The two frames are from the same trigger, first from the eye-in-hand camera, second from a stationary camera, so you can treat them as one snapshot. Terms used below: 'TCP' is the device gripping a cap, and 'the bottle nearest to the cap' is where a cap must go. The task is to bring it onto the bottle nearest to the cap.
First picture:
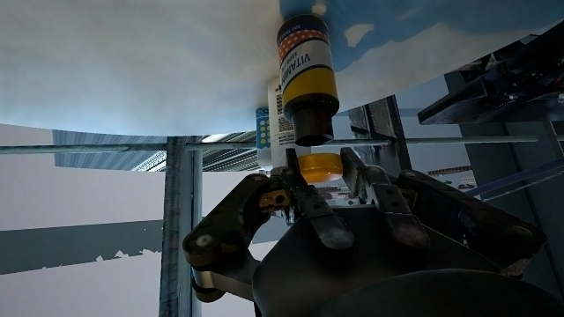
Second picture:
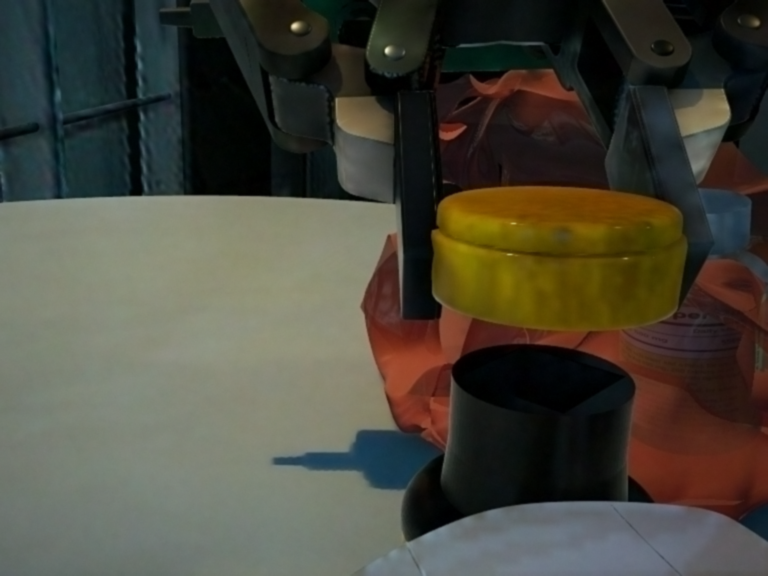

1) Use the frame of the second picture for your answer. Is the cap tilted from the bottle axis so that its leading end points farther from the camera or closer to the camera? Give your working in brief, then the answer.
Leading end at (552, 293)
10 mm back along its center line: (555, 234)
If it were straight, that would be at (556, 235)
The difference has a component of 0.6 px farther from the camera
At about 1.46 px/mm, that's 0.6 / 1.46 = 0.4 mm
Its back end leans asin(0.4 / 10) = 2° that way, so its leading end points closer to the camera
Answer: Closer
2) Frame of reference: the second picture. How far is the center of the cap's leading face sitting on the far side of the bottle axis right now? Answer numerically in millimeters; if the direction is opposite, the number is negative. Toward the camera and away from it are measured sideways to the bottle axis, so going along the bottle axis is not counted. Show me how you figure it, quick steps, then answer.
The second picture: leading end at (552, 293), bottle at (542, 375)
The first picture: leading end at (316, 160), bottle at (314, 141)
Let g be the gap along the axis, d the offset away from the second picture's camera, and s the offset to the right in the second picture
s ≈ 0.5 mm
In the second picture it looks 13.7 mm out along the axis: 0.92 g + 0.39 d = 13.7
In the first picture it looks 15.7 mm out along the axis: 0.95 g - 0.27 d + 0.12 s = 15.7
Solving: g = 15.8 mm, d = -2.2 mm
Answer: -2.2
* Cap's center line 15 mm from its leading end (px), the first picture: (318, 178)
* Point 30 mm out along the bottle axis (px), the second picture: (555, 206)
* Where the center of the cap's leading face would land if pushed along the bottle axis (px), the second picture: (544, 381)
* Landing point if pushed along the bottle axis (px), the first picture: (314, 141)
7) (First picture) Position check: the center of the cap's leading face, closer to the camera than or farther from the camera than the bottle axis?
Farther
